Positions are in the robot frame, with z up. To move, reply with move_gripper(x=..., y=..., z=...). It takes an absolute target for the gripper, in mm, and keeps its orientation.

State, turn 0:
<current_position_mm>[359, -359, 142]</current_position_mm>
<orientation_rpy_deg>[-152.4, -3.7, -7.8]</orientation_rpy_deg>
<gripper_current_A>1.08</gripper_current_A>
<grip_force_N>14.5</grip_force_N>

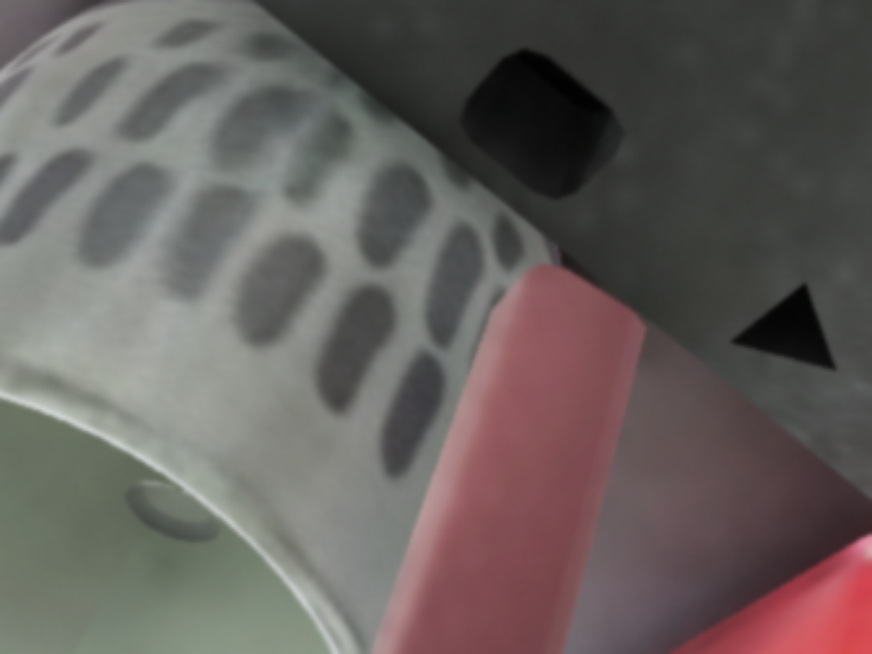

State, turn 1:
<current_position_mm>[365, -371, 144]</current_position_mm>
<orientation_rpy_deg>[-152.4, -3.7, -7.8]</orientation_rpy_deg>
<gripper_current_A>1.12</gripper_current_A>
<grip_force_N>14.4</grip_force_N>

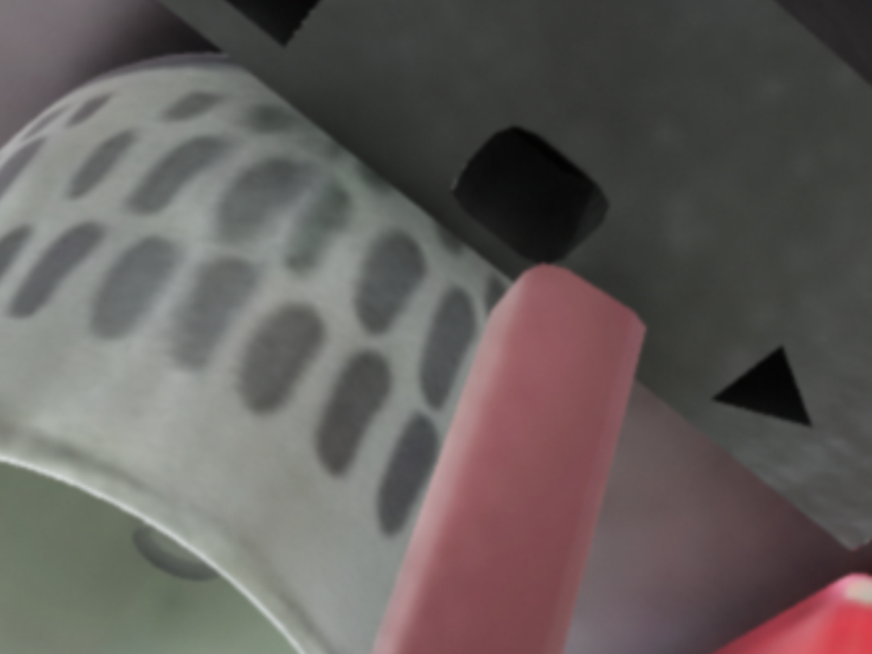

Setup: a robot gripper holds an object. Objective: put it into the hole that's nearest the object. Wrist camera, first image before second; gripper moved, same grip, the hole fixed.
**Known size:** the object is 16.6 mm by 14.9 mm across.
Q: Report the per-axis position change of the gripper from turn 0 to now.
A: [6, -12, 2]

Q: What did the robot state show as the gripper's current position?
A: [365, -371, 144]
